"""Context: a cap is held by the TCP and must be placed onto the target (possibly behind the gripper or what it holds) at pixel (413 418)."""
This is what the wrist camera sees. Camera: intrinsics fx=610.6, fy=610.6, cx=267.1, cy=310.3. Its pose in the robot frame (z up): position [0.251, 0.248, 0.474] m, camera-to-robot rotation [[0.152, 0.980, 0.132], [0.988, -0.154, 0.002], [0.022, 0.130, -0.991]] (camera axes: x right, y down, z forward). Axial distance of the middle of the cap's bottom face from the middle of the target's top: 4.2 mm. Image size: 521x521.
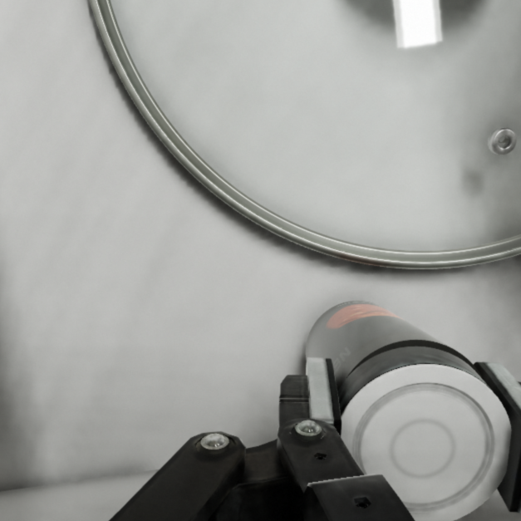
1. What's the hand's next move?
Swing the cap's back end 2° right and 7° toward the top of the picture, pivoting on its leading end. Move the cap 1.7 mm right. Then push it straight on.
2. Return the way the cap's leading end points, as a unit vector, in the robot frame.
[-0.12, 0.06, -0.99]
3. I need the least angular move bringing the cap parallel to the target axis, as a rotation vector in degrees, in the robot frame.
[-4, -7, 0]
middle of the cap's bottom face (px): (411, 424)
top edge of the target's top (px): (415, 338)
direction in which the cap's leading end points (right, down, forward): [0.02, -0.25, 0.97]
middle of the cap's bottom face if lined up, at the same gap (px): (417, 423)
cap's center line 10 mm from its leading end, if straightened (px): (422, 438)
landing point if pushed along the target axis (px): (406, 419)
